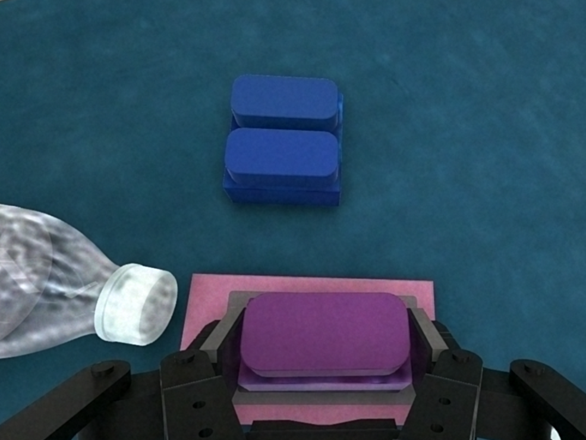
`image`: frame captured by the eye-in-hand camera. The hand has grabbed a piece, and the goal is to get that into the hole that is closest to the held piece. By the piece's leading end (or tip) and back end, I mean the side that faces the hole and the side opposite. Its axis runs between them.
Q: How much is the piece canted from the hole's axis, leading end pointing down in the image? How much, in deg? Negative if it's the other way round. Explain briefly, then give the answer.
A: Leading end at (328, 350)
30 mm back along its center line: (328, 333)
If it were straight, that would be at (328, 351)
The difference has a component of 17.9 px up in the image
At about 3.06 px/mm, that's 17.9 / 3.06 = 5.8 mm
Its back end leans asin(5.8 / 30) = 11° that way, so its leading end points down in the image
Final answer: 11

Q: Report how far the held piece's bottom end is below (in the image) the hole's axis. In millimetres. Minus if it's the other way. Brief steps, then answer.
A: Leading end at (328, 350), hole at (322, 346)
Gap along the axis ≈ 5.3 mm
Pushed straight in, it lands at (327, 350)
Its miss has a component of 3.6 px down in the image
Scale that way ≈ 2.47 px/mm
Offset = 3.6 / 2.47 = 1.5 mm
Final answer: 1.5
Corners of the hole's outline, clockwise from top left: (247, 301), (398, 305), (400, 394), (237, 392)
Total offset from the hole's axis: 2.9 mm
